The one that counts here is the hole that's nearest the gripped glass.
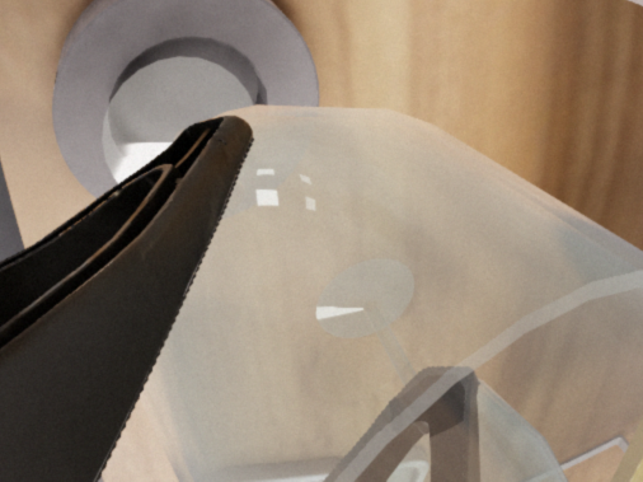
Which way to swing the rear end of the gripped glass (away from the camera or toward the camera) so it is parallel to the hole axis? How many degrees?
Away, 11.0°
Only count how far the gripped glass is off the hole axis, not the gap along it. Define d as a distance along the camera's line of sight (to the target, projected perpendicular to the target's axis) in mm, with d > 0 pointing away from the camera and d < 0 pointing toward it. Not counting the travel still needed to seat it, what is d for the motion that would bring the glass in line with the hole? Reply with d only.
2.2
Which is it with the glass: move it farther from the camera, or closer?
Move it farther from the camera, 2.2 mm.
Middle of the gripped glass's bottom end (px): (181, 135)
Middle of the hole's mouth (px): (189, 113)
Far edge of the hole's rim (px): (207, 179)
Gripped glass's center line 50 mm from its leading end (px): (214, 173)
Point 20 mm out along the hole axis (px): (195, 135)
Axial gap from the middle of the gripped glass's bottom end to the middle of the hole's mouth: 21.4 mm
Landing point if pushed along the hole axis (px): (175, 112)
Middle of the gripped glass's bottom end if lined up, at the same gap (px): (196, 136)
